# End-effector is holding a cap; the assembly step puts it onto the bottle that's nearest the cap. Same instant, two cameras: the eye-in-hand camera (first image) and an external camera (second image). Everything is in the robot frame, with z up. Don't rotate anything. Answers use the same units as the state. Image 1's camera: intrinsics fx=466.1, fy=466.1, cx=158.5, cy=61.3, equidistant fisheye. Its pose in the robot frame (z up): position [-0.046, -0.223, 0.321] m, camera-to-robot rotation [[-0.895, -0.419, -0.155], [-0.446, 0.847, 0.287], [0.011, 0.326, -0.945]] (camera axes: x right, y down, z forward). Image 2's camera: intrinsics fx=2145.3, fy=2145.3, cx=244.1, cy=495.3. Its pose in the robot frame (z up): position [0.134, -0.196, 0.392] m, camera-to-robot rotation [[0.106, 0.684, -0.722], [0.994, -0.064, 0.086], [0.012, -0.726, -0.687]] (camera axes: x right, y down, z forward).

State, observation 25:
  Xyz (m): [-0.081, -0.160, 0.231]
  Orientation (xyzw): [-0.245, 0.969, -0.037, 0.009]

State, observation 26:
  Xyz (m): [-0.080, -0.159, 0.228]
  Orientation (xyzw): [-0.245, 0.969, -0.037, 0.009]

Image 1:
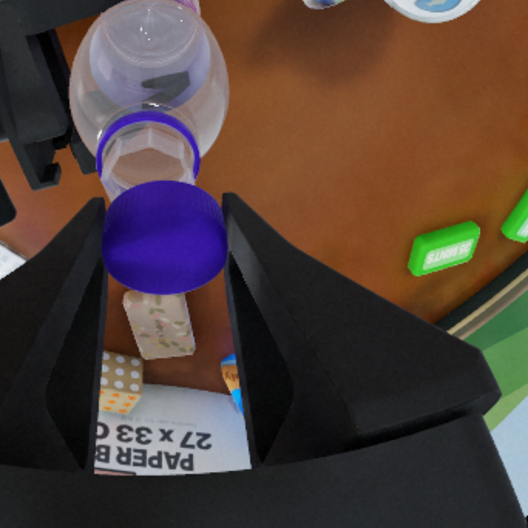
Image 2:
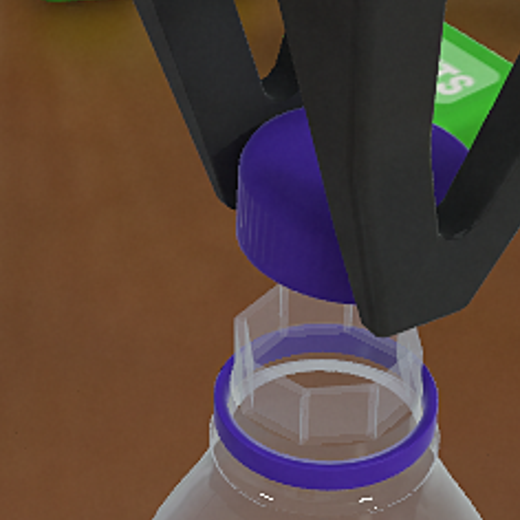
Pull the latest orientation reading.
[-0.245, 0.969, -0.037, 0.009]
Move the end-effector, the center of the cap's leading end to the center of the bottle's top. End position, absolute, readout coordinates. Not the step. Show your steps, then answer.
Now at [-0.080, -0.159, 0.228]
Move by [0.006, -0.004, -0.010]
x: -0.080 + 0.006 = -0.074
y: -0.159 - 0.004 = -0.163
z: 0.228 - 0.010 = 0.218
So: [-0.074, -0.163, 0.218]
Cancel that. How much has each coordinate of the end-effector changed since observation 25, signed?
[0.001, 0.001, -0.003]
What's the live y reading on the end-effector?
-0.159
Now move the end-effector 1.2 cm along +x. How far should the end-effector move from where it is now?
[0.012, 0.000, 0.000]
